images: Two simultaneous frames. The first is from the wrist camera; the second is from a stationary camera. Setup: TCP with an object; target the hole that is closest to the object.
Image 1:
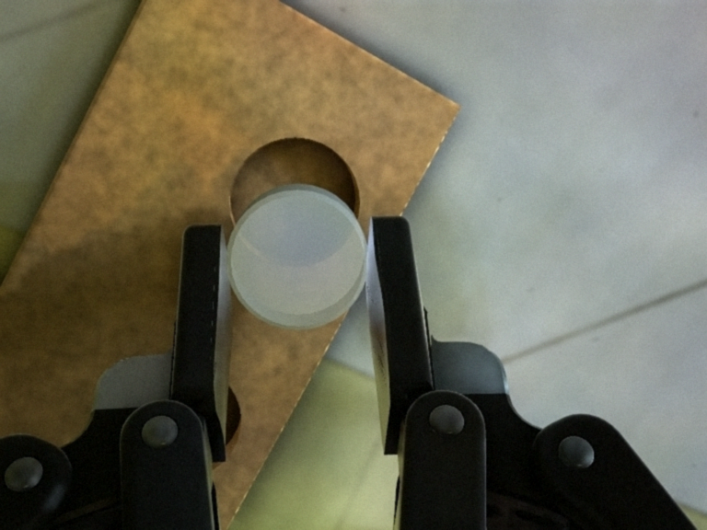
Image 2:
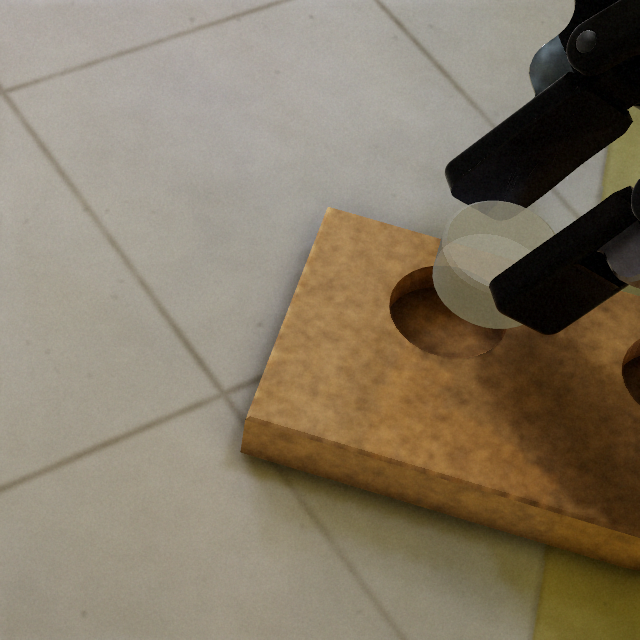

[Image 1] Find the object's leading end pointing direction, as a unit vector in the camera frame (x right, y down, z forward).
[-0.06, -0.19, 0.98]
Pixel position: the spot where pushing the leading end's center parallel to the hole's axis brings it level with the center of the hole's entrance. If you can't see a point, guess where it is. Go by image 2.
(483, 307)
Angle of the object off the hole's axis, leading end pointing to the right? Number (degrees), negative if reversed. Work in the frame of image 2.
-1
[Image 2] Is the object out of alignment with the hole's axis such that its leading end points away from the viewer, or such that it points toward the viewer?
Away
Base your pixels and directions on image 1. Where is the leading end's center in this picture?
(298, 250)
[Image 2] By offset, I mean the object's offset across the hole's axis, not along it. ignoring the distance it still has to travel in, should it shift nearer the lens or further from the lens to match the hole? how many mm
nearer the lens, 3.9 mm
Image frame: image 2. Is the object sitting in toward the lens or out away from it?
out
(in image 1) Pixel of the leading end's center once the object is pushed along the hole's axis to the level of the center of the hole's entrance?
(295, 241)
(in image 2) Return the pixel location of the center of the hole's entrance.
(449, 311)
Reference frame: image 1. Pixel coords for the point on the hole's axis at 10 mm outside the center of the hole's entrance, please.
(297, 209)
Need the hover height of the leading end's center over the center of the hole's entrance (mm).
9.5 mm
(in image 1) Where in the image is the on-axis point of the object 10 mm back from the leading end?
(297, 259)
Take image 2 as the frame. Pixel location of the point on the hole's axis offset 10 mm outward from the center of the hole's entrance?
(456, 282)
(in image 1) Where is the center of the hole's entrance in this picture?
(295, 203)
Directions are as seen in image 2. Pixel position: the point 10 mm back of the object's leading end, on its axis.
(500, 253)
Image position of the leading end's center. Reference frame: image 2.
(491, 280)
